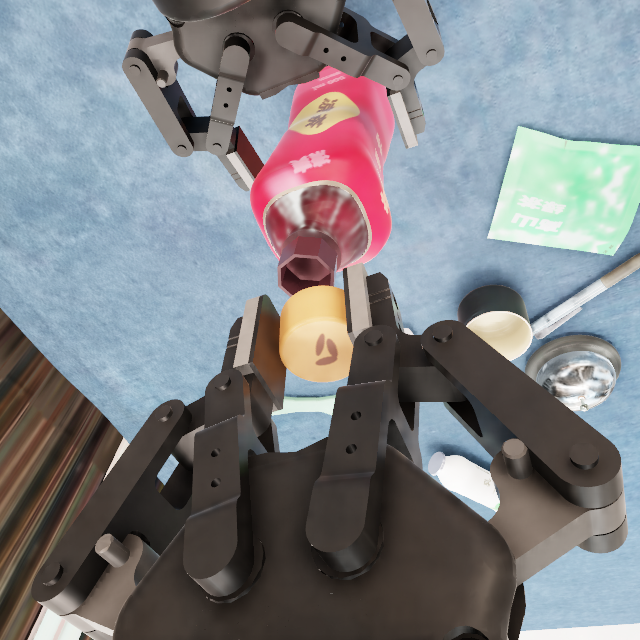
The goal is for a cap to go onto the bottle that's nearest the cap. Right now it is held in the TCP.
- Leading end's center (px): [322, 319]
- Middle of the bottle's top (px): [305, 279]
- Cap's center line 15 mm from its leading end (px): [323, 347]
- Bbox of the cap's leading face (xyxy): [280, 284, 364, 350]
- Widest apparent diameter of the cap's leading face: 84 px
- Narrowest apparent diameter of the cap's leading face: 65 px
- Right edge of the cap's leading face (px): [363, 324]
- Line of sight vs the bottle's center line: 36°
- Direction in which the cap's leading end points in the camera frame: [-0.02, -0.63, 0.77]
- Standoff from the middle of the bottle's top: 32 mm
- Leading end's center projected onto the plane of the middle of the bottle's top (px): [331, 270]
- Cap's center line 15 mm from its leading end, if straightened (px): [317, 346]
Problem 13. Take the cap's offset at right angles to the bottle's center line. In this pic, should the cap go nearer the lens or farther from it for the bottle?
Farther
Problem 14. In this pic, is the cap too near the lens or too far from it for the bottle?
Too near
